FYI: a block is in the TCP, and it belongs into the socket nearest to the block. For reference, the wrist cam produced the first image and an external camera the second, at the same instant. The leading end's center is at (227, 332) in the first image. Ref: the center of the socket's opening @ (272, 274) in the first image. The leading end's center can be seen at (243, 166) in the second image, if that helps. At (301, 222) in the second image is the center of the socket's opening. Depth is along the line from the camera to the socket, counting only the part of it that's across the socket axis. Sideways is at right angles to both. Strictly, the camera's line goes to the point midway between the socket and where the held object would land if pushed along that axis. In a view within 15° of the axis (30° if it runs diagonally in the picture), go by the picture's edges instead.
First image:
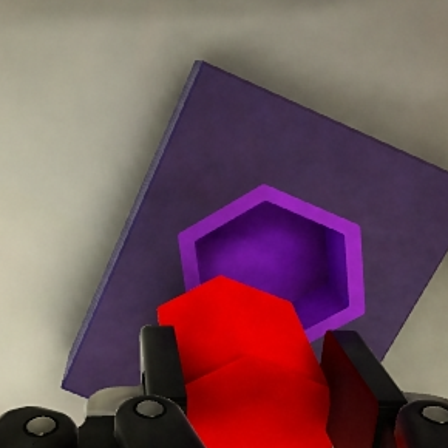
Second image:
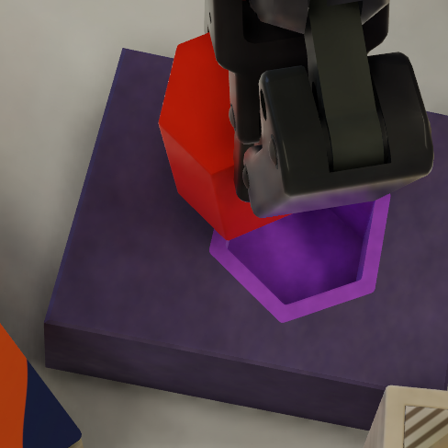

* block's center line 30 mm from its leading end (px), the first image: (245, 397)
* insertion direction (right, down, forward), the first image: [0.03, -0.34, 0.94]
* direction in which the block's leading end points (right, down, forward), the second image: [-0.01, 0.47, 0.88]
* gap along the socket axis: 10.4 mm
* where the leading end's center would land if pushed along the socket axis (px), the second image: (240, 186)
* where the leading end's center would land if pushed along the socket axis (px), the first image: (223, 319)
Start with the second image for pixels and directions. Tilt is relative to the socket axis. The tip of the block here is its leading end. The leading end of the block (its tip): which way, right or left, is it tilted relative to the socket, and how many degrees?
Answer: Right, 8°
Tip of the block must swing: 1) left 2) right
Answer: 1
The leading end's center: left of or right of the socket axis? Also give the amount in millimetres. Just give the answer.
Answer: left, 17.3 mm
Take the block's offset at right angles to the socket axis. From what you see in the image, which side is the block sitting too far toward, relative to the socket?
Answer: The left
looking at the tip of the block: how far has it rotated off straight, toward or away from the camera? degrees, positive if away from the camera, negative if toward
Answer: +6°
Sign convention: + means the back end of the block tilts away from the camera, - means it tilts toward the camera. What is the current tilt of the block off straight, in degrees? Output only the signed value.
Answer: -6
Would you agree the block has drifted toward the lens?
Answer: No
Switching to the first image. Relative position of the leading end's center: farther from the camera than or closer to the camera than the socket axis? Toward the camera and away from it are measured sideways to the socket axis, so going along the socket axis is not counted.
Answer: farther
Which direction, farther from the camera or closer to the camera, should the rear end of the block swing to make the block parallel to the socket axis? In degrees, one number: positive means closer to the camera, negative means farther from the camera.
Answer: 10
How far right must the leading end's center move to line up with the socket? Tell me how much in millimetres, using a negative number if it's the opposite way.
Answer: 17.5
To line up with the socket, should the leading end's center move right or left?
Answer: right
